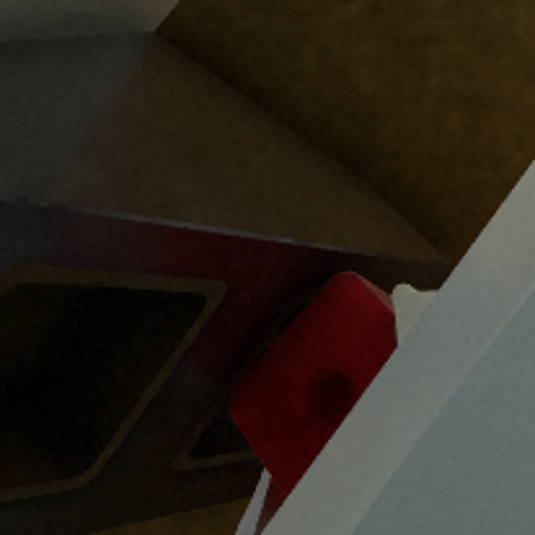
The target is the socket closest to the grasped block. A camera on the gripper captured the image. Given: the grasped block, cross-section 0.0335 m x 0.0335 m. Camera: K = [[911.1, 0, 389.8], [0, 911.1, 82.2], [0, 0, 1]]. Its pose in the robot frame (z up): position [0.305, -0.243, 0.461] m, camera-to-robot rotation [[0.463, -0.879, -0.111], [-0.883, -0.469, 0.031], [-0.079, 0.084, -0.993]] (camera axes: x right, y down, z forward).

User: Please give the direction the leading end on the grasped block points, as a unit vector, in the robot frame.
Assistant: [0.05, 0.75, -0.66]

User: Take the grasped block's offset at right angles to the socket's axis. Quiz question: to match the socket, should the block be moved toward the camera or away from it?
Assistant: Away from it

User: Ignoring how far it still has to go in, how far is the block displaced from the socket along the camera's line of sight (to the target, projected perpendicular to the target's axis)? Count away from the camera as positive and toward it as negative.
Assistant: -11.8 mm

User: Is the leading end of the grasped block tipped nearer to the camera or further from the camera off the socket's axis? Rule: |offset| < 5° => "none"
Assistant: further

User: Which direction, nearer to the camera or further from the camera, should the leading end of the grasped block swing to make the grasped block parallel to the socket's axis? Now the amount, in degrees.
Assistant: 9.4° nearer

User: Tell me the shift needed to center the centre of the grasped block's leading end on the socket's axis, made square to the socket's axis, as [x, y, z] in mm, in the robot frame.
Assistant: [-11.4, -2.6, -6.6]

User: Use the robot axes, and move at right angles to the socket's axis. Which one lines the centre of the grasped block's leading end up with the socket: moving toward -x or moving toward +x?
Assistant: -x

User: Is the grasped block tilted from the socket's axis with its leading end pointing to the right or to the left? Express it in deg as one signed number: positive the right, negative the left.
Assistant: 1.3

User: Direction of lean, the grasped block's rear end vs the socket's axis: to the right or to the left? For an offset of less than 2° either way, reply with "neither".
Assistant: neither

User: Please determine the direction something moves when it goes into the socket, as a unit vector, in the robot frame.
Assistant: [0.12, 0.84, -0.53]

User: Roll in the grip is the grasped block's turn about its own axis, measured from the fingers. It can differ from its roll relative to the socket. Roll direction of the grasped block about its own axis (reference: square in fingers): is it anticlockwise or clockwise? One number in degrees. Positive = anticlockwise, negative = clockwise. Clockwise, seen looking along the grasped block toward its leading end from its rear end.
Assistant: -6.1

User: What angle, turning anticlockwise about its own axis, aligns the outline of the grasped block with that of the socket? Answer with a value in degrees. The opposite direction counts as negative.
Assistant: 12.7

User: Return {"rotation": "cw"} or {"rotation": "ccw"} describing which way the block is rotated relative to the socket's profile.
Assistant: {"rotation": "cw"}

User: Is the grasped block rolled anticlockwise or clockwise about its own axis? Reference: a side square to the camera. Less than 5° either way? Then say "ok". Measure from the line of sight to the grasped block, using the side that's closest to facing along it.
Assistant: anticlockwise
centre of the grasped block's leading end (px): (325, 354)
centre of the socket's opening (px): (301, 377)
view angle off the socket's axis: 66.0°
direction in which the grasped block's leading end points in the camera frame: [-0.59, -0.46, 0.67]
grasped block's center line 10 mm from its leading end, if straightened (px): (357, 391)
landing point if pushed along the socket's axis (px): (310, 336)
